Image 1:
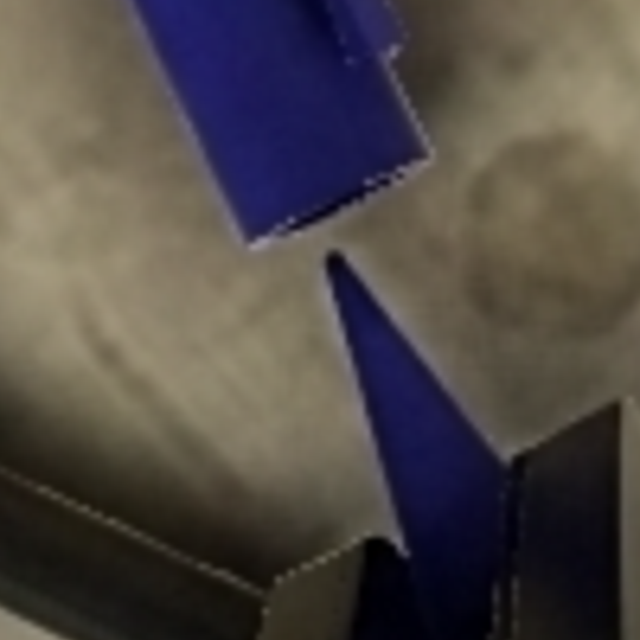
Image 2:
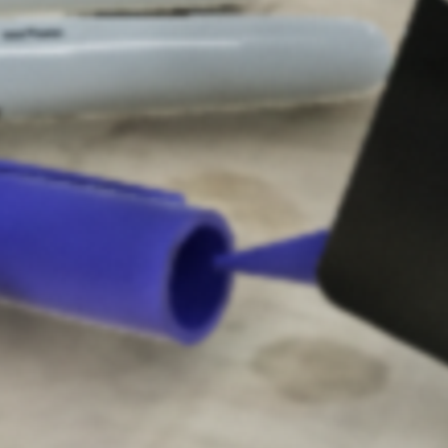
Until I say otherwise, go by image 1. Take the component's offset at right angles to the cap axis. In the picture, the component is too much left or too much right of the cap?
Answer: Too much left

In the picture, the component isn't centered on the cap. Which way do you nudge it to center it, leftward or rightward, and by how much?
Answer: Rightward, 2 mm

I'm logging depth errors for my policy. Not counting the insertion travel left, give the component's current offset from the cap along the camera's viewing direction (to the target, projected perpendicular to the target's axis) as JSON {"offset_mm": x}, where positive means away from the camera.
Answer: {"offset_mm": -2}

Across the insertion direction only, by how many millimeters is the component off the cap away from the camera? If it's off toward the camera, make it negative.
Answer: -2 mm

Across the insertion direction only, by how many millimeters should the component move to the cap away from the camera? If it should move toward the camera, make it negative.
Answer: +2 mm

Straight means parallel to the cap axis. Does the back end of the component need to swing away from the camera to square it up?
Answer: Yes
